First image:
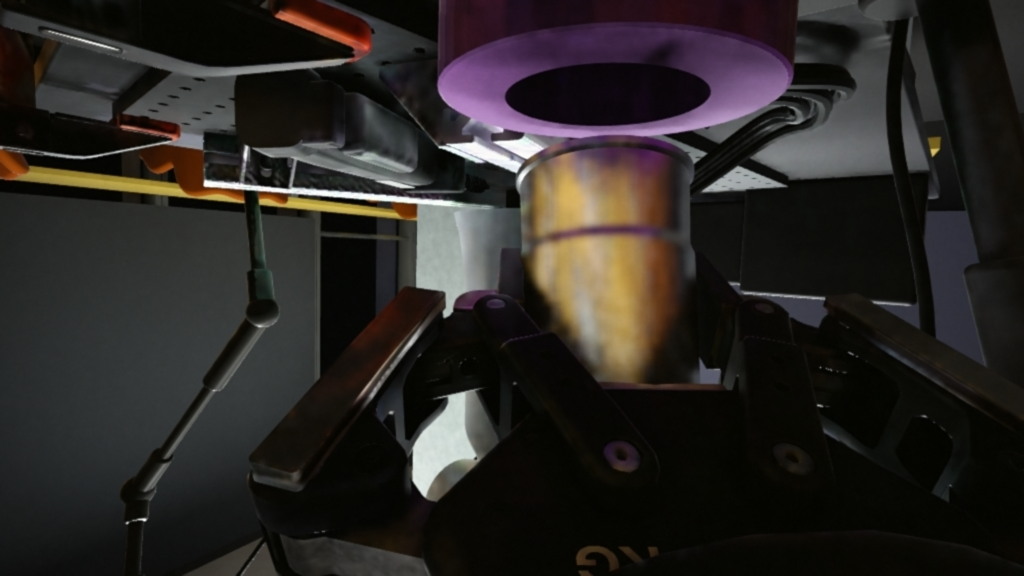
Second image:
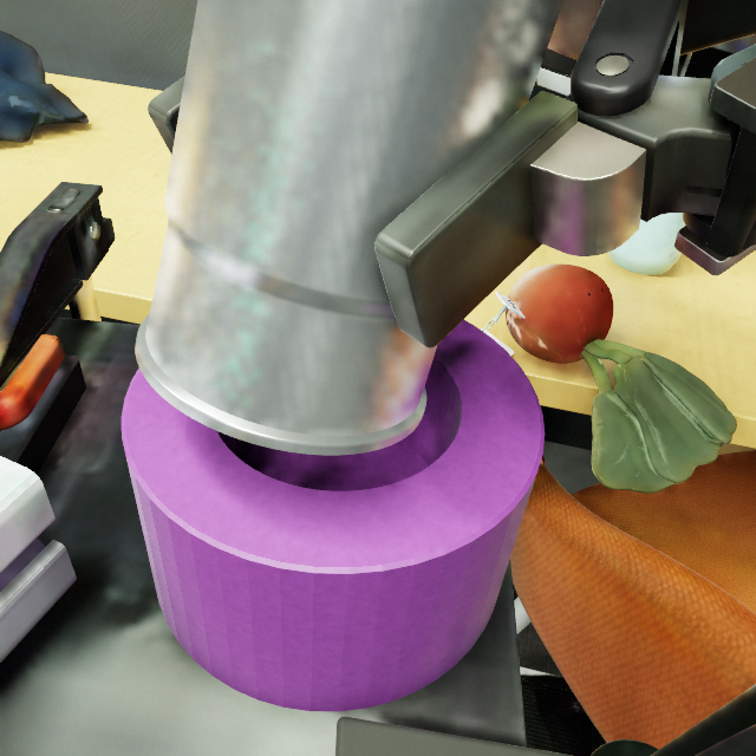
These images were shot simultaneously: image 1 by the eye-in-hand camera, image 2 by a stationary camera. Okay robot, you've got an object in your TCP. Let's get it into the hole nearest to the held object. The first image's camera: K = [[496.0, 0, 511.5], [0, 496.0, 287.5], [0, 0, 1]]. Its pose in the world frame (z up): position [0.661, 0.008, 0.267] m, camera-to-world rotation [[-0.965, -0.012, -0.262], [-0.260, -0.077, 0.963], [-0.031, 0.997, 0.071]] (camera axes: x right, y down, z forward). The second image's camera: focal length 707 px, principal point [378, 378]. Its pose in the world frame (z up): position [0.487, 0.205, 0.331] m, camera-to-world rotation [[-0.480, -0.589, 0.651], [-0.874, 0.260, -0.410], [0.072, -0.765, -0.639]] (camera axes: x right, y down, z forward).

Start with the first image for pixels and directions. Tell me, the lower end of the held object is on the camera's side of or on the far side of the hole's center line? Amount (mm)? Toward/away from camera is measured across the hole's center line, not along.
Far side, 18.1 mm
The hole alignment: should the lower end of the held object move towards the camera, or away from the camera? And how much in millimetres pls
Towards, 18.1 mm
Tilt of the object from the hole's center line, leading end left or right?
Left
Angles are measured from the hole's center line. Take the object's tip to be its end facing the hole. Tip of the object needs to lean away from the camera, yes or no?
No
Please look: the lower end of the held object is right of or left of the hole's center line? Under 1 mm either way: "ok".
ok
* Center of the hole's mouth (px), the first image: [604, 100]
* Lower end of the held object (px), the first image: [602, 179]
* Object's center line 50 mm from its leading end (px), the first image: [605, 328]
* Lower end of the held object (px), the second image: [286, 366]
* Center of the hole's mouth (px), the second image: [338, 395]
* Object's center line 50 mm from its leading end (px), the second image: [353, 112]
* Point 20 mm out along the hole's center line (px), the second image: [341, 326]
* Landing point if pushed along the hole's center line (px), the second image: [287, 438]
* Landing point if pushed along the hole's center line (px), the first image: [604, 117]
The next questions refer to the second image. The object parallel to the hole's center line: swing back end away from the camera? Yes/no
No
